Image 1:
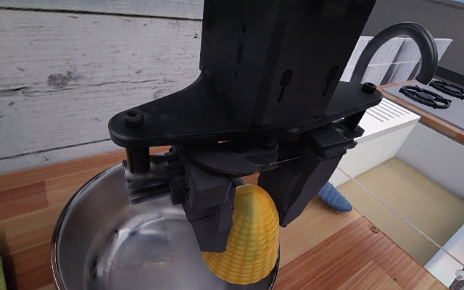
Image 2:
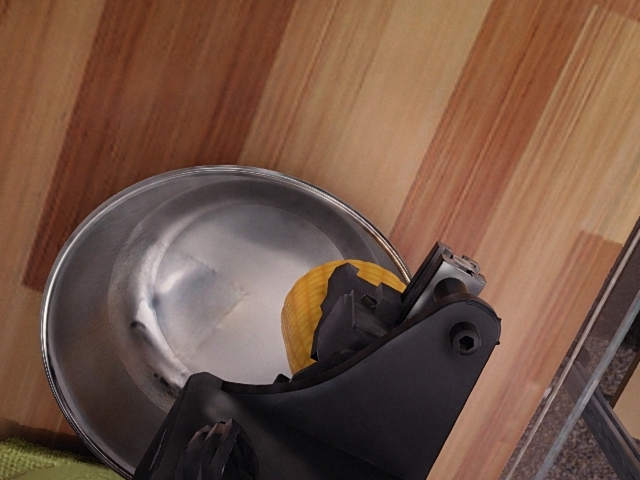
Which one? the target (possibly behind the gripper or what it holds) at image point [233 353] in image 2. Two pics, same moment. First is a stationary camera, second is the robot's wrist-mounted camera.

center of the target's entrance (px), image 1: (175, 221)
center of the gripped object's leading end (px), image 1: (239, 243)
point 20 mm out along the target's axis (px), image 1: (177, 196)
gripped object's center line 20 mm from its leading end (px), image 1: (245, 221)
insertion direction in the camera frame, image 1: [-0.18, 0.80, 0.58]
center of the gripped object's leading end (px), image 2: (349, 323)
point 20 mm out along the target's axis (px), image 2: (221, 383)
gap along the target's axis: 2 mm
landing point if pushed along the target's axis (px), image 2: (349, 321)
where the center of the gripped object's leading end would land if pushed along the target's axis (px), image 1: (238, 245)

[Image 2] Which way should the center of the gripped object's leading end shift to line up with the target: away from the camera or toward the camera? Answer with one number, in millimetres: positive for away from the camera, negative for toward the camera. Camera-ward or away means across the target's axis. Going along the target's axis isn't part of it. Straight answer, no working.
19

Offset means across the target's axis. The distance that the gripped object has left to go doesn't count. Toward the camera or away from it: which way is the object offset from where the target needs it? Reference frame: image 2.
Toward

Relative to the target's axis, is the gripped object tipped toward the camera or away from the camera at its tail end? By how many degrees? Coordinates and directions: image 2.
5° away

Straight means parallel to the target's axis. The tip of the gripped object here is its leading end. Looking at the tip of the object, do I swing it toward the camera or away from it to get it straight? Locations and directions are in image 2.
Away

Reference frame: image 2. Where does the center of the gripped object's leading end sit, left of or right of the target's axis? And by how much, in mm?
32 mm right

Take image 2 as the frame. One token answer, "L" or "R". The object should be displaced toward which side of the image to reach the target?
L
